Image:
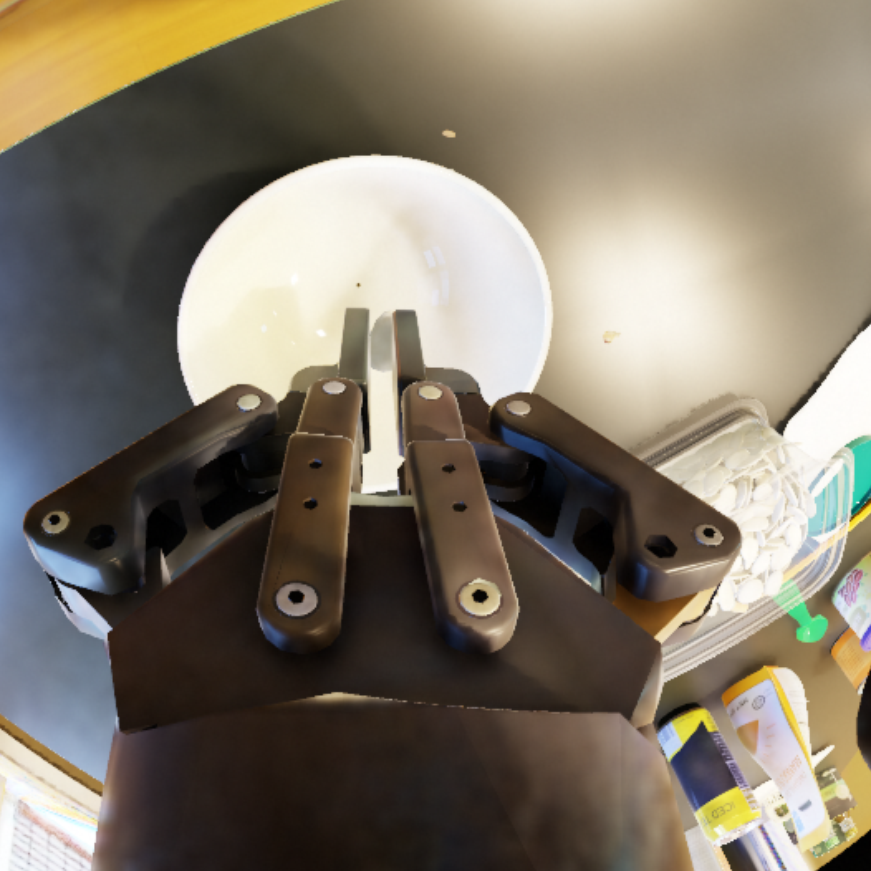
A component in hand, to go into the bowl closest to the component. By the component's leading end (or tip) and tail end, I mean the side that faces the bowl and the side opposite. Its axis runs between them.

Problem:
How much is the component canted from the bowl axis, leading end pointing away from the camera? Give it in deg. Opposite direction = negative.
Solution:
-3
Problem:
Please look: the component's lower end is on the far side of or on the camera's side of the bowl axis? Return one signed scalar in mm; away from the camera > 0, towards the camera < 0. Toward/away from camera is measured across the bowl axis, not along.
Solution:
-6
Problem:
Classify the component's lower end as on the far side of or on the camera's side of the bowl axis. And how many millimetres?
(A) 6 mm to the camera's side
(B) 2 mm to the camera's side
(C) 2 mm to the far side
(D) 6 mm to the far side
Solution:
A
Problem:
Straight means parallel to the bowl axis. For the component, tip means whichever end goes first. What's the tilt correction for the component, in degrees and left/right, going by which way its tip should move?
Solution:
5° left
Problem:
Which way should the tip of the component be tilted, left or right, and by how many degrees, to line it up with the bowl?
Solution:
Left, 5 degrees
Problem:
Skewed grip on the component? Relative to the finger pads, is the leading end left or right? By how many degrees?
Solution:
Can't tell exactly from this view: somewhere between 28° left and 13° right. I'd look again from closer, or from another side.
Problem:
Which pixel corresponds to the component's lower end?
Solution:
(386, 339)
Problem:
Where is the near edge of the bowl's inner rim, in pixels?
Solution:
(320, 174)
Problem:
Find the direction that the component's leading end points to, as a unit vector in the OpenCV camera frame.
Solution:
[-0.13, -0.54, 0.83]
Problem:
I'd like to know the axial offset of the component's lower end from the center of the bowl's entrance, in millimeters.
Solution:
8 mm
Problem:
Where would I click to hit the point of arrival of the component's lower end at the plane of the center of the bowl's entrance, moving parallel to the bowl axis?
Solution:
(382, 326)
